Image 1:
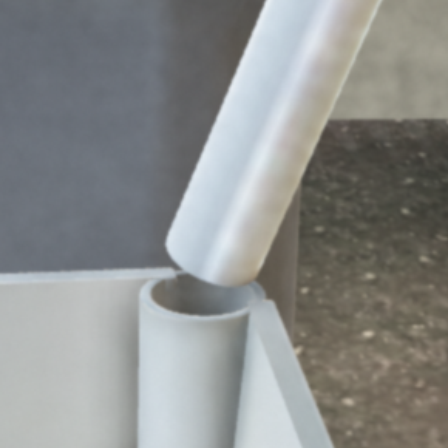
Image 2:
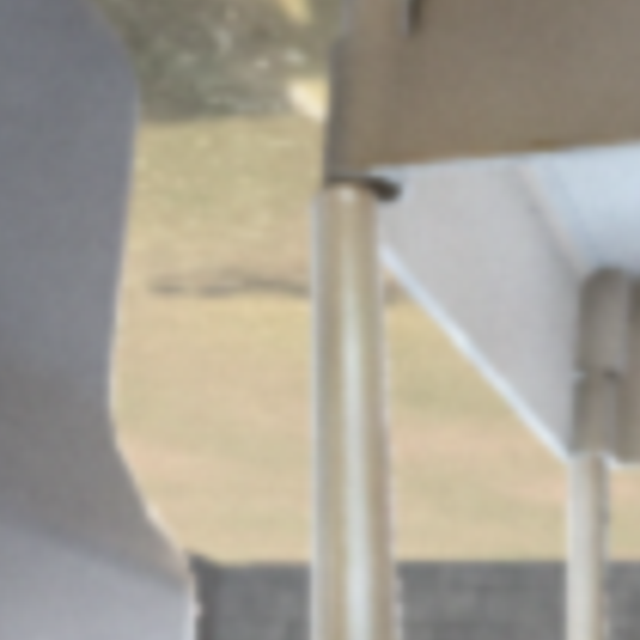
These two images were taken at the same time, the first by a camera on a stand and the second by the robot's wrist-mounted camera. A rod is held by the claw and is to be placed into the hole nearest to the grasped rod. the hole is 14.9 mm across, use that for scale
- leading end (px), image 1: (211,258)
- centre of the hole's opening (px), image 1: (203,293)
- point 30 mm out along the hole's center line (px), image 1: (207,97)
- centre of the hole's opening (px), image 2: (366,190)
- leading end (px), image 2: (345,205)
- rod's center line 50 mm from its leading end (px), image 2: (350,407)
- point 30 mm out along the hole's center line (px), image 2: (359,329)
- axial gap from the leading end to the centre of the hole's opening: 3.8 mm
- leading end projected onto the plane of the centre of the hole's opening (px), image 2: (345,188)
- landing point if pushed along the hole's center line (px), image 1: (210,282)
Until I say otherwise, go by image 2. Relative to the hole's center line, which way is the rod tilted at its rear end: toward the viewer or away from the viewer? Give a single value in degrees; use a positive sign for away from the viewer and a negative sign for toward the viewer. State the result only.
-20
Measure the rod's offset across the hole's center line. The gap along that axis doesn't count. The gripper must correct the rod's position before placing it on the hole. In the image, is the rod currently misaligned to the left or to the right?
To the left
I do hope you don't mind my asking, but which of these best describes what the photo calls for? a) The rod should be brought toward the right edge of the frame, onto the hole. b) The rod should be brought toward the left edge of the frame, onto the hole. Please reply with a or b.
a
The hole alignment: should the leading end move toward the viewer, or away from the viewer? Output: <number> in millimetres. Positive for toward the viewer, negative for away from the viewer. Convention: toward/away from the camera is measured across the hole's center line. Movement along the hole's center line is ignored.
-0.2
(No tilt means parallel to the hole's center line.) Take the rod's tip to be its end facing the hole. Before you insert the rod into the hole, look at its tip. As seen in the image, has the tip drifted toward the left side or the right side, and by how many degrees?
The left side, 4 degrees
